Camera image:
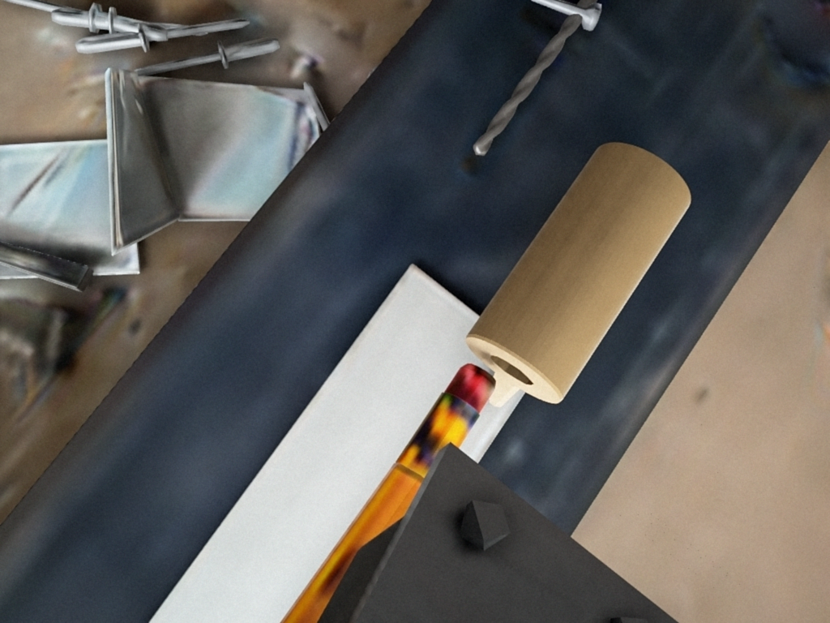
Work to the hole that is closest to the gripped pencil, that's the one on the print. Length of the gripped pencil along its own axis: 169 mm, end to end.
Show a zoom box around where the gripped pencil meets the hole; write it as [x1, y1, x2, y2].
[420, 320, 620, 520]
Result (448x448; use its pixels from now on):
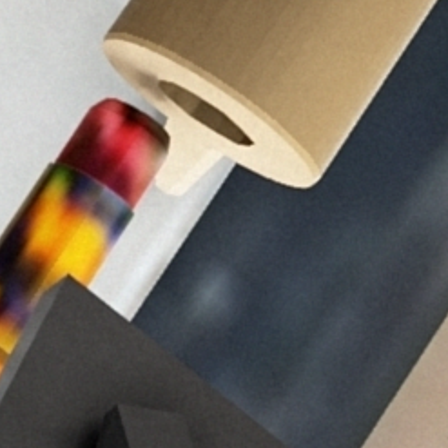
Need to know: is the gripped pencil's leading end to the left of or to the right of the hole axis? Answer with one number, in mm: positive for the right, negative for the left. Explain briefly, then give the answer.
Leading end at [139, 118], hole at [205, 113]
Gap along the axis ≈ 3.1 mm
Pushed straight in, it lands at [160, 88]
Its miss has a component of 51.7 px to the left
Scale that way ≈ 12.18 px/mm
Offset = 51.7 / 12.18 = 4.2 mm
So: -4.2
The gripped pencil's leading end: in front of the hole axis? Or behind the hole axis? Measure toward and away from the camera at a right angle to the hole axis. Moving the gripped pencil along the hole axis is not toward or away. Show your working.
Leading end at [139, 118], hole at [205, 113]
Gap along the axis ≈ 3.1 mm
Pushed straight in, it lands at [160, 88]
Its miss has a component of 3.8 px away from the viewer
Scale that way ≈ 2.51 px/mm
Offset = 3.8 / 2.51 = 1.5 mm
So: Behind
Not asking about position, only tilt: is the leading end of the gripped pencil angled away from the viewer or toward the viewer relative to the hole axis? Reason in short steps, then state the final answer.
If it were straight, the gripped pencil would be seen about 79° from end-on
It's seen about 73° from end-on
Its back end leans 79 - 73 = 6° toward the viewer, so its leading end points away from the viewer
So: Away
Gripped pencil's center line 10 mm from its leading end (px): [72, 215]
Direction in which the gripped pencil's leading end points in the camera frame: [0.57, -0.77, 0.30]
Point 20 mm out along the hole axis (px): [68, 316]
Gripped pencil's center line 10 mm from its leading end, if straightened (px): [72, 217]
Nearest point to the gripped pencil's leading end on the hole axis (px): [184, 144]
